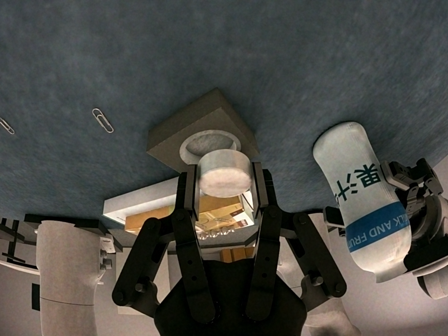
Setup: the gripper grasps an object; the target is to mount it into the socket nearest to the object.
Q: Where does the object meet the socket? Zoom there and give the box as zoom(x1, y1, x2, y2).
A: zoom(150, 70, 290, 210)
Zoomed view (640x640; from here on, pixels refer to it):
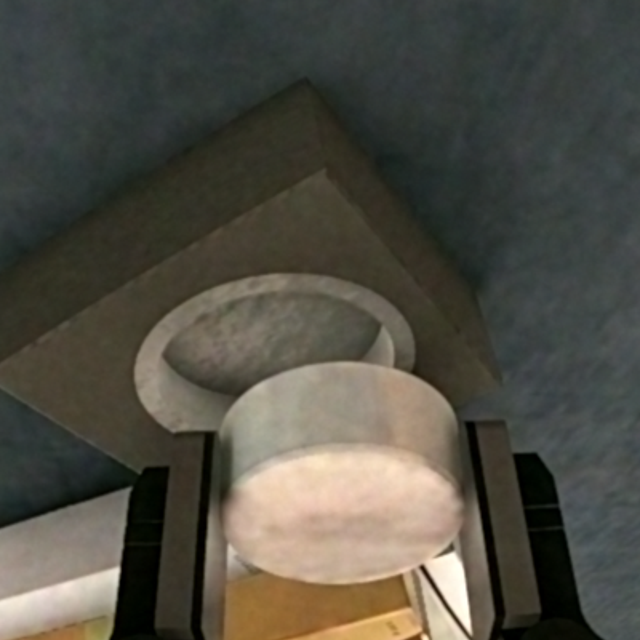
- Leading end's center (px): [339, 441]
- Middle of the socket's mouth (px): [276, 372]
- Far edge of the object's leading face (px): [346, 507]
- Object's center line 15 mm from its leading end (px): [342, 514]
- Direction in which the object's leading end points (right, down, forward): [-0.04, -0.79, 0.61]
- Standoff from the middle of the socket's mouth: 12.9 mm
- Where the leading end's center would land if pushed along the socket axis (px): [328, 381]
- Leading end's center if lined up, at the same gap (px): [284, 433]
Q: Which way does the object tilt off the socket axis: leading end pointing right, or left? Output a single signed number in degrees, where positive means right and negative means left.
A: 6
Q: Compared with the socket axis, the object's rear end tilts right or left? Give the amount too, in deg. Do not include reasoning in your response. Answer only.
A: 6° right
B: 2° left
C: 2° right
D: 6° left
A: D
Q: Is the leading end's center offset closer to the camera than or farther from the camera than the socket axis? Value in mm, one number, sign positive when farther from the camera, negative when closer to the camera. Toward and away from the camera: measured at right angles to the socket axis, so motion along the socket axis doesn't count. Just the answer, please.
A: 4.9
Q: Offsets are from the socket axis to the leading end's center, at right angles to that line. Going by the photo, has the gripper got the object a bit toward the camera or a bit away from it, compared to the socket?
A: A bit away from the camera, 4.9 mm.
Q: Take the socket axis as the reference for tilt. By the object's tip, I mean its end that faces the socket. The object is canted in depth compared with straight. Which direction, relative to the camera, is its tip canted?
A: Away from the camera
